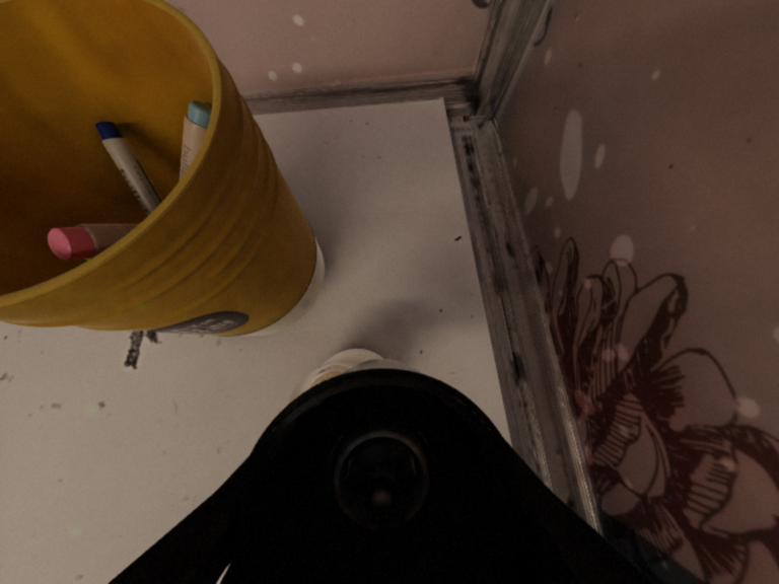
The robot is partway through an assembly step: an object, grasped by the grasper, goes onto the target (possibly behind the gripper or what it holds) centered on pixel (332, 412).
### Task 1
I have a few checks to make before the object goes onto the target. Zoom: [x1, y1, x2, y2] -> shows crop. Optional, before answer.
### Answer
[240, 260, 560, 580]
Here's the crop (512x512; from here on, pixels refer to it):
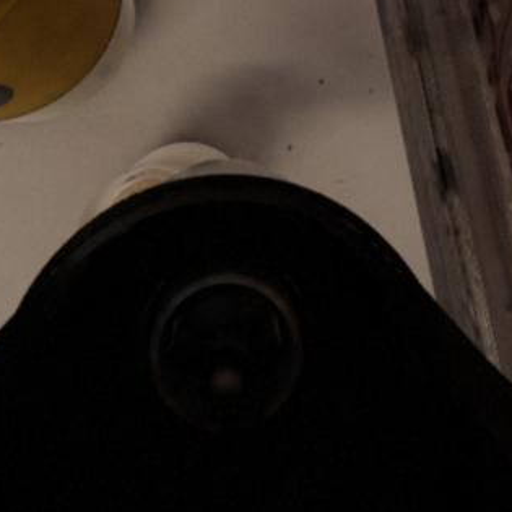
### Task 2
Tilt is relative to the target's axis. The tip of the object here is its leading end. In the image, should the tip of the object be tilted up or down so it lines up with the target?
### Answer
down
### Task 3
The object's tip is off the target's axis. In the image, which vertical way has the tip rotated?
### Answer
Up
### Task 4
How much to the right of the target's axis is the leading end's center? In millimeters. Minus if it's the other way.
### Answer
21.9
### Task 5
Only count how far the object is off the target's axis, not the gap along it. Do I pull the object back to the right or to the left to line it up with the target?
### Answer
left
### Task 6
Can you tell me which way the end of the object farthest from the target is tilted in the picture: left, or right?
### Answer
Right
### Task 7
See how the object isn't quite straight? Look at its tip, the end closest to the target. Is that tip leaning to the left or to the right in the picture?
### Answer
Left
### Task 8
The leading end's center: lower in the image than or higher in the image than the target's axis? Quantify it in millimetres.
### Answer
lower, 0.1 mm
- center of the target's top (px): [146, 243]
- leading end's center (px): [226, 248]
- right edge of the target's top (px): [220, 243]
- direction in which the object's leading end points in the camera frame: [-0.03, 0.06, 1.00]
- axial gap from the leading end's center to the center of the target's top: 5.2 mm
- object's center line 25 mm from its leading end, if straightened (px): [221, 272]
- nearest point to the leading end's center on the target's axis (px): [142, 247]
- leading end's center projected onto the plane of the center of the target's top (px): [226, 244]
